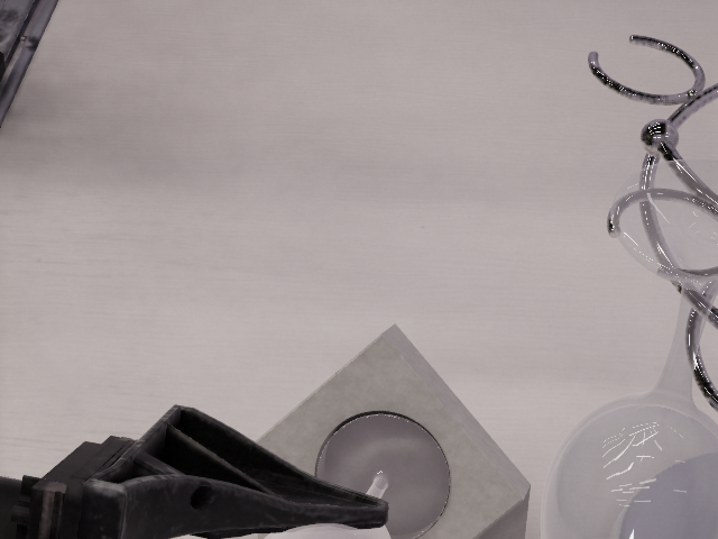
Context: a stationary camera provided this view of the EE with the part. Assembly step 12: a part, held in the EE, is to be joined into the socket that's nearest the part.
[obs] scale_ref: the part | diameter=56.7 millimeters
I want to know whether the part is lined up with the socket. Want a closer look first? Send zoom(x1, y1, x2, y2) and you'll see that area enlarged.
zoom(240, 249, 530, 539)
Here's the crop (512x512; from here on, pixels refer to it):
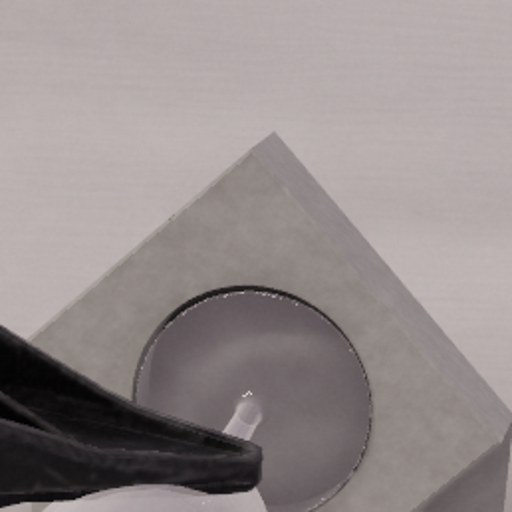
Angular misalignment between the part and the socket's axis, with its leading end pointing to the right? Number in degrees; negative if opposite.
-4
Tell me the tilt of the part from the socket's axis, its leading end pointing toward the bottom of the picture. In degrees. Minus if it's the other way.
0
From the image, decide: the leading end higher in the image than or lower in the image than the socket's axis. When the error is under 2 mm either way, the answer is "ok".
ok
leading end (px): (253,406)
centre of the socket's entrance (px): (250,406)
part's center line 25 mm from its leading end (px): (239,431)
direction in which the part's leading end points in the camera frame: [0.14, -0.11, 0.98]
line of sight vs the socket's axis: 18°
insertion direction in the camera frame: [0.21, -0.11, 0.97]
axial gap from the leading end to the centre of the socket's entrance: 3.3 mm
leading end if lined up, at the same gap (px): (248,409)
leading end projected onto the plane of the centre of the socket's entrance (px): (255,403)
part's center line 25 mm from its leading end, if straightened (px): (231,431)
